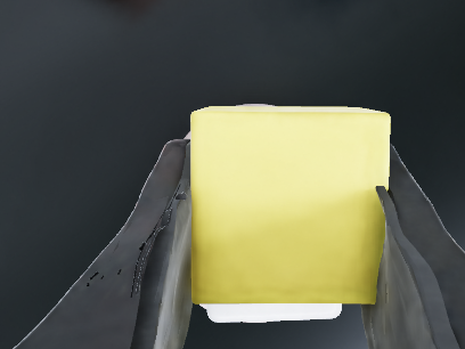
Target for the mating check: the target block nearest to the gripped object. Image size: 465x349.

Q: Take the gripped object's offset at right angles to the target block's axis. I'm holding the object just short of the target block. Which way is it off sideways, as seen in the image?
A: Right.
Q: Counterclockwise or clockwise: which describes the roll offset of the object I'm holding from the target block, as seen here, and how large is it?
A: Clockwise, 3°.
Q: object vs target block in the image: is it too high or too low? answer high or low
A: high
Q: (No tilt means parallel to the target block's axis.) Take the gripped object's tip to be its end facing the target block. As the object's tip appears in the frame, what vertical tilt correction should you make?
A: Tip tilted down
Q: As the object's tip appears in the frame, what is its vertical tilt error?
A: Tip tilted up
